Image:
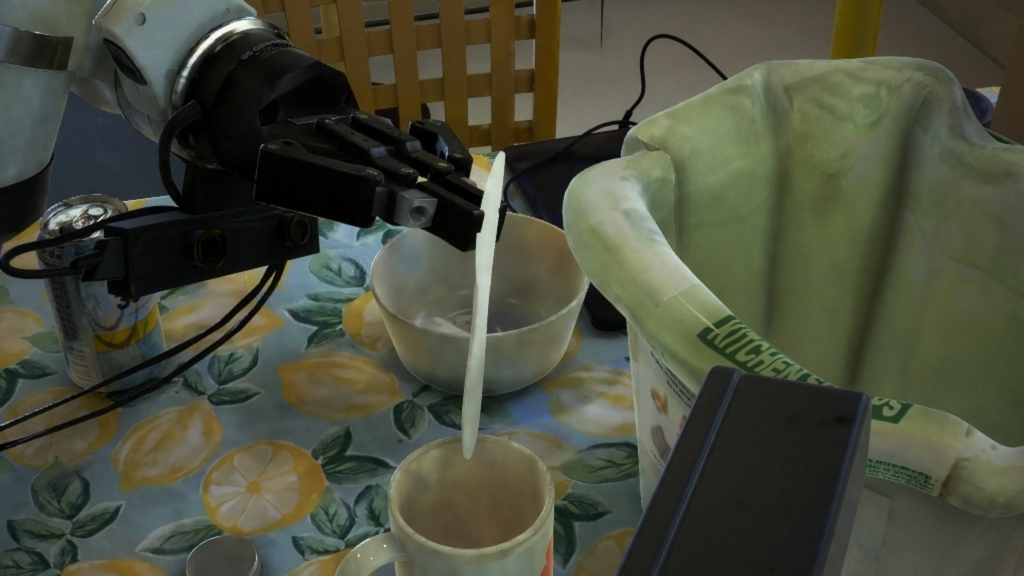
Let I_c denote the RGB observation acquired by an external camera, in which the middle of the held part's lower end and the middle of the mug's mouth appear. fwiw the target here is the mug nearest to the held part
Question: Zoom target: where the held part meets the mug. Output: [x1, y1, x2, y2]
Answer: [340, 286, 630, 576]
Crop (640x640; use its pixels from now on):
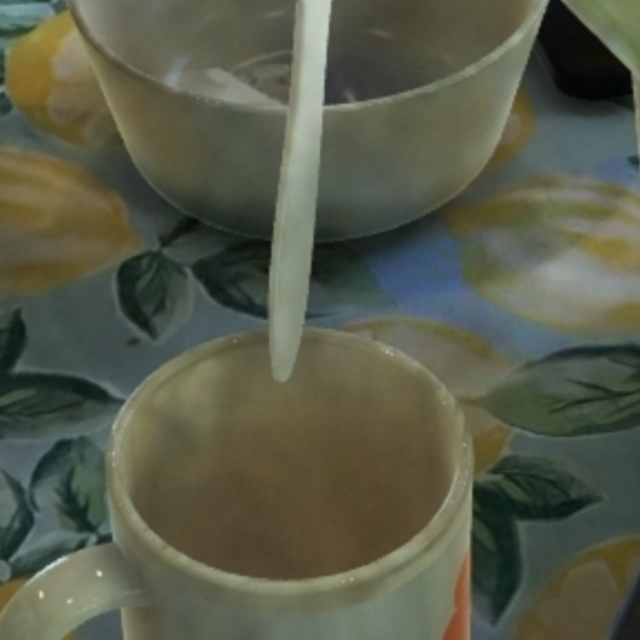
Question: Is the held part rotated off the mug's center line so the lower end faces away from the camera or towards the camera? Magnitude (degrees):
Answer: 17° towards
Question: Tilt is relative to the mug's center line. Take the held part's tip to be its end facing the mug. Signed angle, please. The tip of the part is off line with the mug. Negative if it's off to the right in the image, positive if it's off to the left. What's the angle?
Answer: 7°
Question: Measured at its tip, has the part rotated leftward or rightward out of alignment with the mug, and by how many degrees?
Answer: Leftward, 7°
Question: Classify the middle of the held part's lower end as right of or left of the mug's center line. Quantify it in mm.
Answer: 1 mm left
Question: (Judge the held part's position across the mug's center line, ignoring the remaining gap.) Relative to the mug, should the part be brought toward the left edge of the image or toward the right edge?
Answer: It should be brought toward the right edge.
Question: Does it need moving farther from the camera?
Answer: No.
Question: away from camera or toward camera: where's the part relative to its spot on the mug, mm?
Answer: away from camera, 13 mm
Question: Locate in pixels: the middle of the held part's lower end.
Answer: (281, 381)
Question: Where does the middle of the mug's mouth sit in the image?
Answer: (289, 452)
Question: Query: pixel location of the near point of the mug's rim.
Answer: (295, 579)
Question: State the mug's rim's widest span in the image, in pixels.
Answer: 334
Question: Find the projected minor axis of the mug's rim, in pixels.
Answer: 239
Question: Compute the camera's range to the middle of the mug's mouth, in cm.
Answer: 64.3 cm
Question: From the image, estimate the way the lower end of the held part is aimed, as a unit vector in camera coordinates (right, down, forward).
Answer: [-0.09, 0.94, 0.32]
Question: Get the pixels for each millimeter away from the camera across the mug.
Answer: 3.2
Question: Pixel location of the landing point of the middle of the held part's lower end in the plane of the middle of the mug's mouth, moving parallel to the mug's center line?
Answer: (282, 412)
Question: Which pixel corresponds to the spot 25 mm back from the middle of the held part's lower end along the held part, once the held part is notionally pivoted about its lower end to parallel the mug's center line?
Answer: (277, 299)
